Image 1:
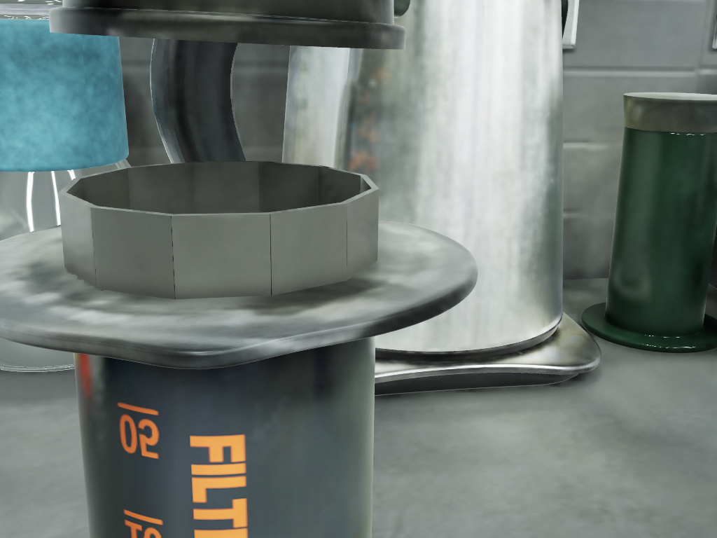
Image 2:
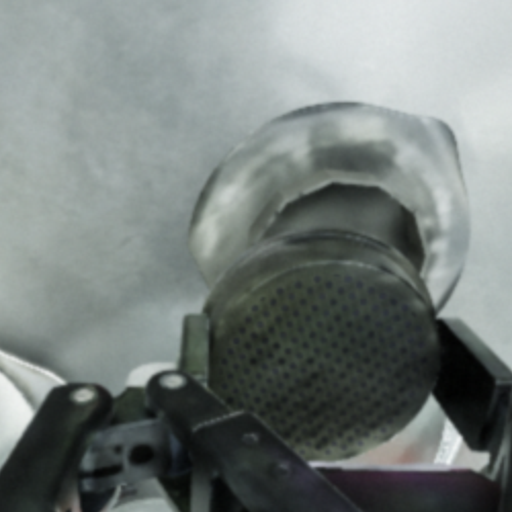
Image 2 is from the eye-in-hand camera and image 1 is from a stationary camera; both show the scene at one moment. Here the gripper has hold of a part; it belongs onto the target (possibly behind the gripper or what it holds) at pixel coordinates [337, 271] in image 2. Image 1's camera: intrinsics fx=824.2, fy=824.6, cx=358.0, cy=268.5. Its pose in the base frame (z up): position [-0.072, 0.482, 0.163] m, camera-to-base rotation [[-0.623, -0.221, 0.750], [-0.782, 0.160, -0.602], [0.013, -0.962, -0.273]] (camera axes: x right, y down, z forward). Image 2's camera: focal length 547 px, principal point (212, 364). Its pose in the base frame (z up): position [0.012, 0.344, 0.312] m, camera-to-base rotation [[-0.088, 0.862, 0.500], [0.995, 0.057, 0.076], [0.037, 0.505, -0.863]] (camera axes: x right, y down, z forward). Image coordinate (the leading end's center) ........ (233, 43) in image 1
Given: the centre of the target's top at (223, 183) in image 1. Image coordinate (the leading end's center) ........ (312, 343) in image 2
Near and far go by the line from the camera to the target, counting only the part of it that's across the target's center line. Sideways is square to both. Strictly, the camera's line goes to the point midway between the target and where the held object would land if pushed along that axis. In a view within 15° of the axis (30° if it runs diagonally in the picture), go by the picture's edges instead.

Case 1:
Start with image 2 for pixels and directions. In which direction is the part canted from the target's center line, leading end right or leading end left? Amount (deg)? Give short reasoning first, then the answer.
Leading end at (312, 343)
10 mm back along its center line: (318, 358)
If it were straight, that would be at (319, 358)
The difference has a component of 0.6 px left
At about 3.39 px/mm, that's 0.6 / 3.39 = 0.2 mm
Its rear end leans asin(0.2 / 10) = 1° that way, so its leading end points right
=> right, 1°

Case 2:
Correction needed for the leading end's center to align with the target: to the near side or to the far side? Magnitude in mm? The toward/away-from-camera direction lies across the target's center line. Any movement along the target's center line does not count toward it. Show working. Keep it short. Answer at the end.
Image 2: leading end at (312, 343), target at (337, 271)
Image 1: leading end at (233, 43), target at (223, 183)
Let g be the gap along the axis, d the offset away from image 2's camera, and s the offset to the right in image 2
s ≈ -17.8 mm
In image 2 it looks 14.5 mm out along the axis: 0.43 g + 0.9 d + 0.1 s = 14.5
In image 1 it looks 30.1 mm out along the axis: 0.99 g + 0.07 d - 0.16 s = 30.1
Solving: g = 27.2 mm, d = 5.1 mm
=> near side, 5.1 mm

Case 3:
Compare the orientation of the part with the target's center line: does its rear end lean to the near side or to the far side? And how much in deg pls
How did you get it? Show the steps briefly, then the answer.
If it were straight, the part would be seen about 31° from end-on
It's seen about 30° from end-on
Its rear end leans 31 - 30 = 1° to the near side, so its leading end points to the far side
=> near side, 1°
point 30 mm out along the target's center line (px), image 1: (218, 29)
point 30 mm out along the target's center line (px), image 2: (361, 307)
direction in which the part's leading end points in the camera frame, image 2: [-0.01, -0.50, 0.87]
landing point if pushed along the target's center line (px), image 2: (297, 307)
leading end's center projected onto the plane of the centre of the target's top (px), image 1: (236, 169)

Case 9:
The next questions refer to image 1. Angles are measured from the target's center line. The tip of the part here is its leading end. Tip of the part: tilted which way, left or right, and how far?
2° to the left

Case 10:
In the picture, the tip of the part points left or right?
left

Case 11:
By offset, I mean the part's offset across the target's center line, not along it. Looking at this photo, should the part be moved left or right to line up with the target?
It should be moved left.

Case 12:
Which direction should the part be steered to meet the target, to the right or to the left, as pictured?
It should be steered to the left.
